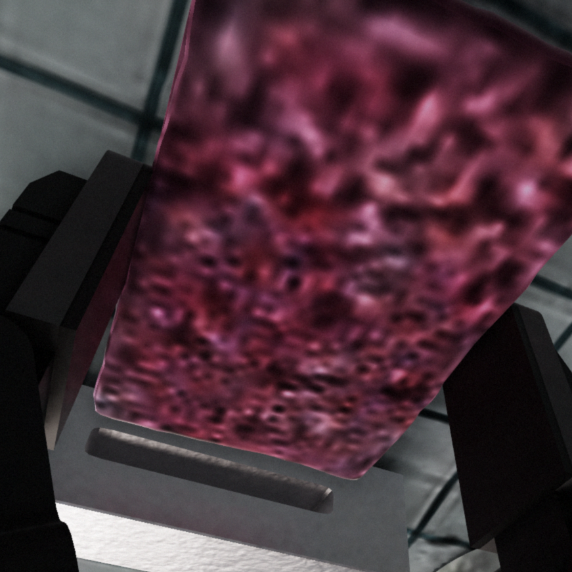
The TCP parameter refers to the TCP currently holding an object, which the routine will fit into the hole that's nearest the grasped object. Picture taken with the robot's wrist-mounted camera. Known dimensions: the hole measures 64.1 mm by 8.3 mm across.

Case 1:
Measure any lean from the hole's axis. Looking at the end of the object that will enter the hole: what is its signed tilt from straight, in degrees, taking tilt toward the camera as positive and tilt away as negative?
2°
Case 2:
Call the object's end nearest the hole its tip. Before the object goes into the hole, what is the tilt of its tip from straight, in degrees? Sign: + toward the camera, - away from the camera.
+2°
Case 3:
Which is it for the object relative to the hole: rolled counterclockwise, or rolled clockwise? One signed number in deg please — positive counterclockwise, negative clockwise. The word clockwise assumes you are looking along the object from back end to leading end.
0
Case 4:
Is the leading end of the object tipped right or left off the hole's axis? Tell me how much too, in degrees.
1° right
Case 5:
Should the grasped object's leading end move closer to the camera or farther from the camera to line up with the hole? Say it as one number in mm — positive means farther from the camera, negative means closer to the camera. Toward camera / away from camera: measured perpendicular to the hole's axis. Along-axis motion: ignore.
6.6
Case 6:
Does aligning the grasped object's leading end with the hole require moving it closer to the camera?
No
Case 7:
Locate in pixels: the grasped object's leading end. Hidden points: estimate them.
(235, 444)
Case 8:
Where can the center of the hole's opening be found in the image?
(217, 472)
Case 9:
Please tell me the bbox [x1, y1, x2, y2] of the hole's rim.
[84, 428, 333, 513]
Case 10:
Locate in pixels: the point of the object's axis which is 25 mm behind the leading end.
(275, 372)
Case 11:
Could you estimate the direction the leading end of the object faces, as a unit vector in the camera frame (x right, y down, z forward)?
[-0.41, 0.66, 0.62]
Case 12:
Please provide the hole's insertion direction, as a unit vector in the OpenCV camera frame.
[-0.42, 0.64, 0.65]
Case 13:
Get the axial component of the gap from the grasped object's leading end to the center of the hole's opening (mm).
22.8
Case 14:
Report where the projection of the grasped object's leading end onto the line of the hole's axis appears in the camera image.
(247, 423)
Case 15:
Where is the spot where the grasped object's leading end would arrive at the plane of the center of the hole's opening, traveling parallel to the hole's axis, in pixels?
(206, 492)
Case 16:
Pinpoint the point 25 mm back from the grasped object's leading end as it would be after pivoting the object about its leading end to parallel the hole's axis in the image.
(275, 376)
